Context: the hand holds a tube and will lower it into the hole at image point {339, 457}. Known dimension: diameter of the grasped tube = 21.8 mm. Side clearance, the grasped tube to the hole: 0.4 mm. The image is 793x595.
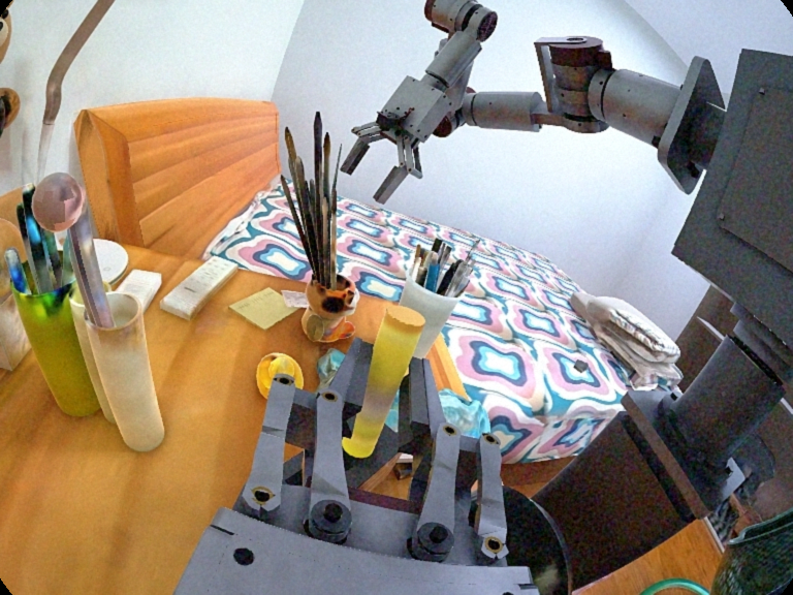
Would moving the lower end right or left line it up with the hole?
left
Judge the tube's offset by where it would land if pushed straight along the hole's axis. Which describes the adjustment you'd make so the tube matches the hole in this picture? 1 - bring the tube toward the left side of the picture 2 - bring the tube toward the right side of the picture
1
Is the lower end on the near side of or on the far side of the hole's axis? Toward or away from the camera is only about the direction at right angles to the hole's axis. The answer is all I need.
far side
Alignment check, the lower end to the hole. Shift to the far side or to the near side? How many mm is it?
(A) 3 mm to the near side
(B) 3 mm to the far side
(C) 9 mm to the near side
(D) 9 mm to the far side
C
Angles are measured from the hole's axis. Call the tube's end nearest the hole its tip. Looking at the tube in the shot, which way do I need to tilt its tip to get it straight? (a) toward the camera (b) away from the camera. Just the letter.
b
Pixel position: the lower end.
(357, 446)
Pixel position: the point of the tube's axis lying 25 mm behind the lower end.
(367, 421)
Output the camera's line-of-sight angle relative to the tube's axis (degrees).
44
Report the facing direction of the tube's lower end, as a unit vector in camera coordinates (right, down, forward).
[-0.31, 0.89, 0.34]
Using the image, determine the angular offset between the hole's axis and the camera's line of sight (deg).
34
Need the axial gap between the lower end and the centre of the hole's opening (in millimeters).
9
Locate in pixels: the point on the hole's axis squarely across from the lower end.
(341, 450)
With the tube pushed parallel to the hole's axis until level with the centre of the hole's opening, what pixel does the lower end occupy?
(354, 452)
